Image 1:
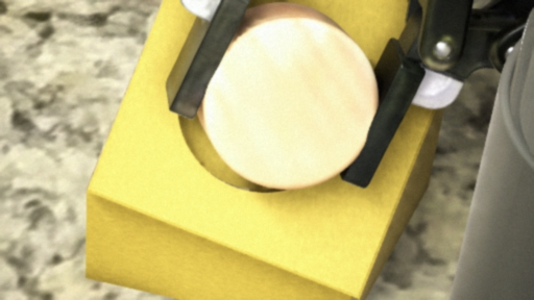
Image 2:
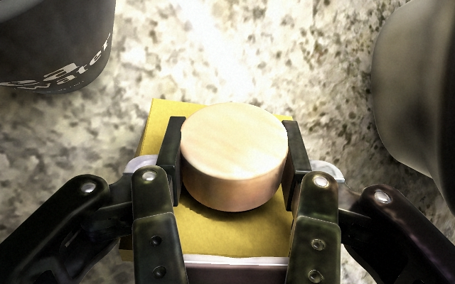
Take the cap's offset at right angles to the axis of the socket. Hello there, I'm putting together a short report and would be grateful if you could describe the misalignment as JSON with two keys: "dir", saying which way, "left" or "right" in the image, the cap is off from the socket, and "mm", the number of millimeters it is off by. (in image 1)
{"dir": "right", "mm": 3}

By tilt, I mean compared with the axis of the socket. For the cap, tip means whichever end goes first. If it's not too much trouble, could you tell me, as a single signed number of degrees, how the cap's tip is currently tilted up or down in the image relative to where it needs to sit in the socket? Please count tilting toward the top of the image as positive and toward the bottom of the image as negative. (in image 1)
+12°

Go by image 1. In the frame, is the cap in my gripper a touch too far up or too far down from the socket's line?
up

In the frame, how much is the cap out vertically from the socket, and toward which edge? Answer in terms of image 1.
5 mm, toward the top edge

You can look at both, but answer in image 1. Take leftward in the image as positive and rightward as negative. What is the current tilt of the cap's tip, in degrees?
4°

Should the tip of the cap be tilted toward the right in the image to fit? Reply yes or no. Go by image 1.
yes
